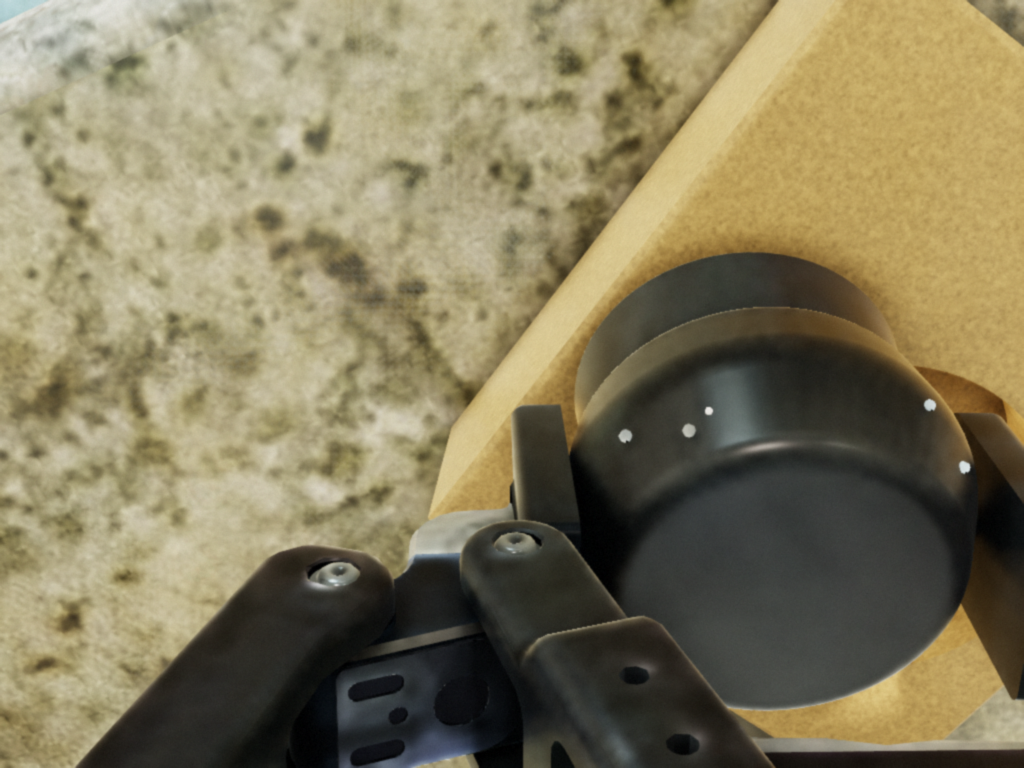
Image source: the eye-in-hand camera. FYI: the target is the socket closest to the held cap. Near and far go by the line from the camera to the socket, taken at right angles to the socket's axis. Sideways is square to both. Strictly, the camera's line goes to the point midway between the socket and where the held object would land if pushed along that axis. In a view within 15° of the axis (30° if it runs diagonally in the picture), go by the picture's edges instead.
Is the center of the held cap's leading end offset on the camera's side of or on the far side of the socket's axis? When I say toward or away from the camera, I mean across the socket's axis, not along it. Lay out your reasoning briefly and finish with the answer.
Leading end at [735, 393], socket at [874, 525]
Gap along the axis ≈ 9.1 mm
Pushed straight in, it lands at [729, 369]
Its miss has a component of 191.9 px towards the camera
Scale that way ≈ 5.57 px/mm
Offset = 191.9 / 5.57 = 34.5 mm
Answer: camera's side
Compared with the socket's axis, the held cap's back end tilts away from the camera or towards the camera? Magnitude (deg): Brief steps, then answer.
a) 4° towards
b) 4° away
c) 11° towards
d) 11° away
If it were straight, the held cap would be seen about 25° from end-on
It's seen about 36° from end-on
Its back end leans 36 - 25 = 11° away from the camera, so its leading end points towards the camera
Answer: d
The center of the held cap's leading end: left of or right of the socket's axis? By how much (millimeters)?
13.7 mm left
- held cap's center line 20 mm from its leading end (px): [755, 478]
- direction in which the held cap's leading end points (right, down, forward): [0.02, -0.56, 0.83]
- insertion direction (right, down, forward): [0.07, -0.40, 0.91]
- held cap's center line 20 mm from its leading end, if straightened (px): [750, 455]
